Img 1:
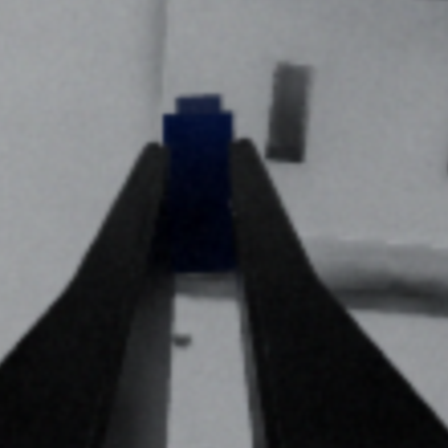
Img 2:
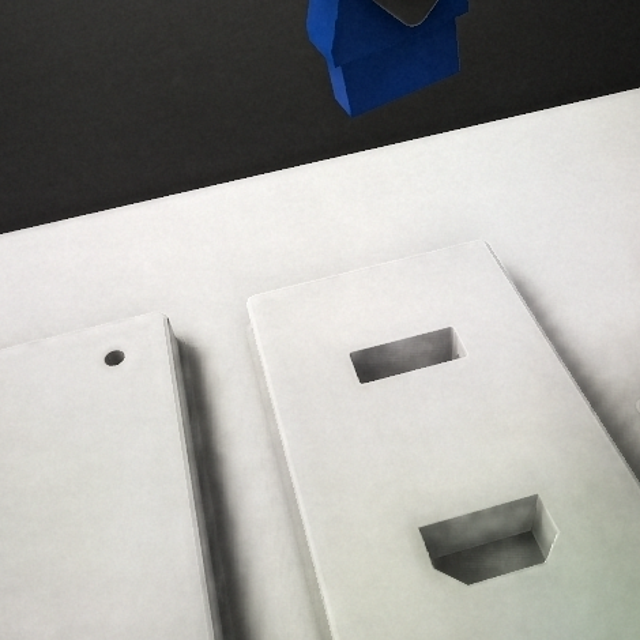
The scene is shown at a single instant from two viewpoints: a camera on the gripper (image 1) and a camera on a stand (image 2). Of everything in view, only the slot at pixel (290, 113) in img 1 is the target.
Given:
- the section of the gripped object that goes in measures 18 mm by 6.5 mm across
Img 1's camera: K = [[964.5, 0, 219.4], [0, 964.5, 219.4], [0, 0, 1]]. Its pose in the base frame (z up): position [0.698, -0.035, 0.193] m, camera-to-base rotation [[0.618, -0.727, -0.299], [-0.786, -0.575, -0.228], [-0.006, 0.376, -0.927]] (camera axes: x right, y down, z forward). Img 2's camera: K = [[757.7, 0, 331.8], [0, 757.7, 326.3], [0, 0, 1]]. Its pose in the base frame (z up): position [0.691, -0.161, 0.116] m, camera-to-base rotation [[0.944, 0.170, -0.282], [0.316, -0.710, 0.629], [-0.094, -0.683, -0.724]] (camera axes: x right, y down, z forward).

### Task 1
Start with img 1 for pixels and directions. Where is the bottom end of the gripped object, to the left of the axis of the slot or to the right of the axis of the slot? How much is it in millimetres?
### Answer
15.7 mm left
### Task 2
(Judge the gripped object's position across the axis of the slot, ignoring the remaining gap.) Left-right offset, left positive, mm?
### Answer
15.7 mm
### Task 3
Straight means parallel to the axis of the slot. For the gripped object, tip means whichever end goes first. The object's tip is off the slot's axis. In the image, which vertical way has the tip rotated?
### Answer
Up
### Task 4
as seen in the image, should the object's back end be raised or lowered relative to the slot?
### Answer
it should be raised.
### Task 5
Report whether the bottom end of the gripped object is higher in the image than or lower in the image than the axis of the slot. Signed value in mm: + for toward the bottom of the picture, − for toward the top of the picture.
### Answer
-6.1
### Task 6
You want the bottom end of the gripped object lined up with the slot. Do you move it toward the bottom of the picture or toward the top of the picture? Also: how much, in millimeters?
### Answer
6.1 mm down
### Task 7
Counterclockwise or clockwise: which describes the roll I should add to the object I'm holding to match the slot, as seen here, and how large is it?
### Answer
Clockwise, 8°.
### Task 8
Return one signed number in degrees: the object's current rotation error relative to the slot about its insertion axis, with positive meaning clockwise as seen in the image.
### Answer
-8
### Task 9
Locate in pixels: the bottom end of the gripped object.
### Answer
(202, 152)
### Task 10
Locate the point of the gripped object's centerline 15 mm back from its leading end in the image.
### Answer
(202, 199)
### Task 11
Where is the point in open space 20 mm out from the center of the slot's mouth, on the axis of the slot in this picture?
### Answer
(297, 145)
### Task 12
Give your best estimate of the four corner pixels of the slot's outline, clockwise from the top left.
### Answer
(276, 61), (316, 65), (303, 163), (264, 160)
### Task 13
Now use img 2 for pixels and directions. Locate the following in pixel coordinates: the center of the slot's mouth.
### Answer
(407, 354)
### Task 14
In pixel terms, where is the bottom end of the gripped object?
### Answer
(397, 84)
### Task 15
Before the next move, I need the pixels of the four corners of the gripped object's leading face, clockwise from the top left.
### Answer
(334, 98), (439, 53), (460, 71), (352, 118)
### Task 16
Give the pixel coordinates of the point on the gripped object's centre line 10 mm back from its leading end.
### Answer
(387, 23)
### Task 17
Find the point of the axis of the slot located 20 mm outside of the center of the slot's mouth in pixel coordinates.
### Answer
(405, 270)
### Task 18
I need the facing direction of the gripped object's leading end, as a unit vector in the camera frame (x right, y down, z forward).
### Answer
[0.20, 0.63, 0.75]
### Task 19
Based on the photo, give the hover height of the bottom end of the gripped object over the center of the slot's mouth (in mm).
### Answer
42.4
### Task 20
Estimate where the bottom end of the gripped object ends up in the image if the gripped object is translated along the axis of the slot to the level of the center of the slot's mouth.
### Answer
(404, 287)
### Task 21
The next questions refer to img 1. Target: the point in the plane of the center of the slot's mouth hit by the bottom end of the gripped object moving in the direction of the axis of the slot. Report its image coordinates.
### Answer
(207, 82)
